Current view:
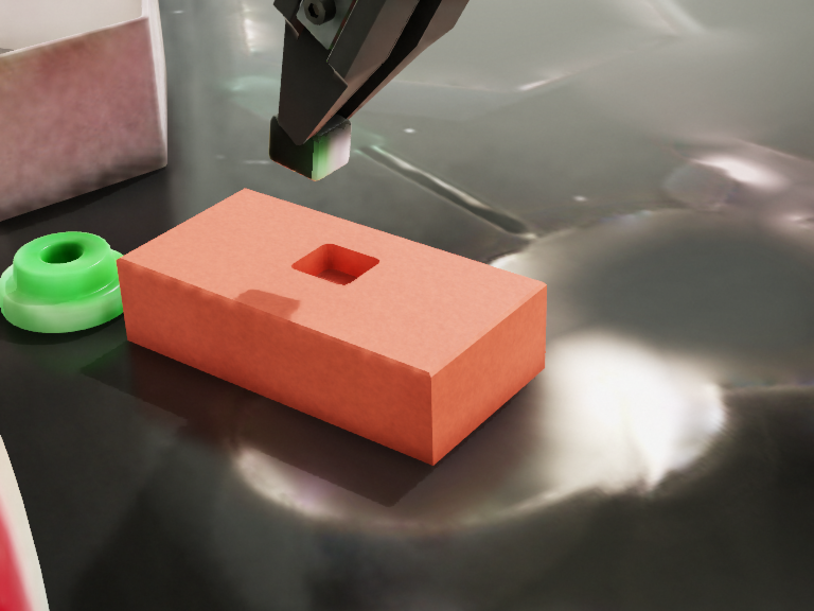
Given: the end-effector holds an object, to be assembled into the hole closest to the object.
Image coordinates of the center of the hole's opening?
(335, 263)
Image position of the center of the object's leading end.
(308, 162)
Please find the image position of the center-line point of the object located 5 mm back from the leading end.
(309, 142)
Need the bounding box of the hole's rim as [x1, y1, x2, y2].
[287, 241, 383, 286]
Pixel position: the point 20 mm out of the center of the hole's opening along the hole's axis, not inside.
(330, 182)
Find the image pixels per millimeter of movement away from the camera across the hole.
2.2
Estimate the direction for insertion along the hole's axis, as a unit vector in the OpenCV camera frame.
[0.03, 0.86, 0.51]
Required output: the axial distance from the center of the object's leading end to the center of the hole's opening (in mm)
25.5 mm
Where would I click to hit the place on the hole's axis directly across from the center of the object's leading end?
(329, 158)
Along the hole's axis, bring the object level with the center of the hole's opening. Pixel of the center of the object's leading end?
(315, 267)
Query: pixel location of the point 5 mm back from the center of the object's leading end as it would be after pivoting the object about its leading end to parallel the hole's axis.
(307, 140)
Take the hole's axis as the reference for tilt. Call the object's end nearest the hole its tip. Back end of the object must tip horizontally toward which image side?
Left
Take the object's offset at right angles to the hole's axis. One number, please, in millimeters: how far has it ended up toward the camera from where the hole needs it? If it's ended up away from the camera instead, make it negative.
+1.2 mm
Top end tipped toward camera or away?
toward
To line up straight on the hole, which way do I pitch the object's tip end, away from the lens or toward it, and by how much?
Toward the lens, 7°
